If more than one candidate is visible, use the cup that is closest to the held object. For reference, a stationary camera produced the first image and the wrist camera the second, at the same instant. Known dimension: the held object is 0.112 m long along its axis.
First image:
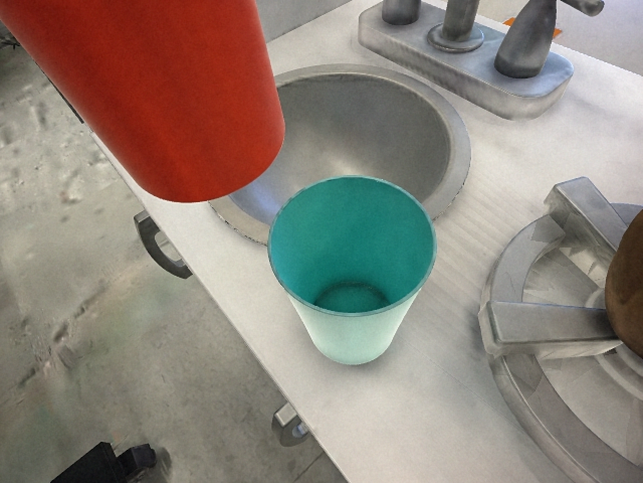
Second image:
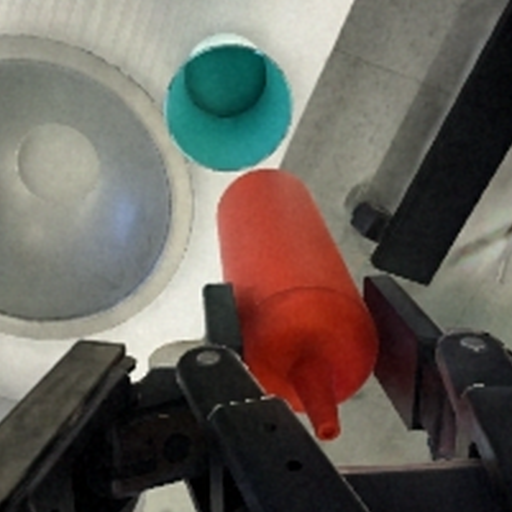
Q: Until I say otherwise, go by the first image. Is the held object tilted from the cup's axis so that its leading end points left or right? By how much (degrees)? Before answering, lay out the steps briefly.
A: Leading end at (209, 144)
20 mm back along its center line: (166, 57)
If it were straight, that would be at (171, 55)
The difference has a component of 4.8 px left
At about 5.88 px/mm, that's 4.8 / 5.88 = 0.8 mm
Its back end leans asin(0.8 / 20) = 2° that way, so its leading end points right
Final answer: 2° right
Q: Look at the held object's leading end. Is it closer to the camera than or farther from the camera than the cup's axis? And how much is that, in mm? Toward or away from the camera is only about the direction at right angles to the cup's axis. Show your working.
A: The first image: leading end at (209, 144), cup at (350, 236)
The second image: leading end at (264, 213), cup at (228, 110)
Let g be the gap along the axis, d the offset away from the first image's camera, and s the offset to the right in the first image
s ≈ -29.2 mm
In the first image it looks 20.6 mm out along the axis: 0.56 g + 0.8 d + 0.21 s = 20.6
In the second image it looks 9.2 mm across the axis (right is positive): -0.82 d - 0.57 s = 9.2
Solving: g = 34.8 mm, d = 9.1 mm
Final answer: 9.1 mm farther
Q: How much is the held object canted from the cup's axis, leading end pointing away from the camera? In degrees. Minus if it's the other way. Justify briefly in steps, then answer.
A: Leading end at (209, 144)
20 mm back along its center line: (166, 57)
If it were straight, that would be at (171, 55)
The difference has a component of 1.2 px closer to the camera
At about 3.04 px/mm, that's 1.2 / 3.04 = 0.4 mm
Its back end leans asin(0.4 / 20) = 1° that way, so its leading end points farther from the camera
Final answer: 1
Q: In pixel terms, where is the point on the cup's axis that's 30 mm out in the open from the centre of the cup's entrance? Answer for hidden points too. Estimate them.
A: (349, 160)
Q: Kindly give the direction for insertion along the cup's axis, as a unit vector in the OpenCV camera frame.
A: [0.07, 0.55, 0.83]
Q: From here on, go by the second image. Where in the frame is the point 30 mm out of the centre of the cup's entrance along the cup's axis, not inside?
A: (230, 131)
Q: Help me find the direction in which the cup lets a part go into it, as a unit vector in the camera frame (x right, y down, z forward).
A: [0.04, -0.43, 0.90]
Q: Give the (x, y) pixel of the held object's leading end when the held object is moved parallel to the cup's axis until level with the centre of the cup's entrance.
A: (258, 180)
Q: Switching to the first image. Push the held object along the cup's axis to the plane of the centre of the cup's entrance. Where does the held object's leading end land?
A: (248, 233)
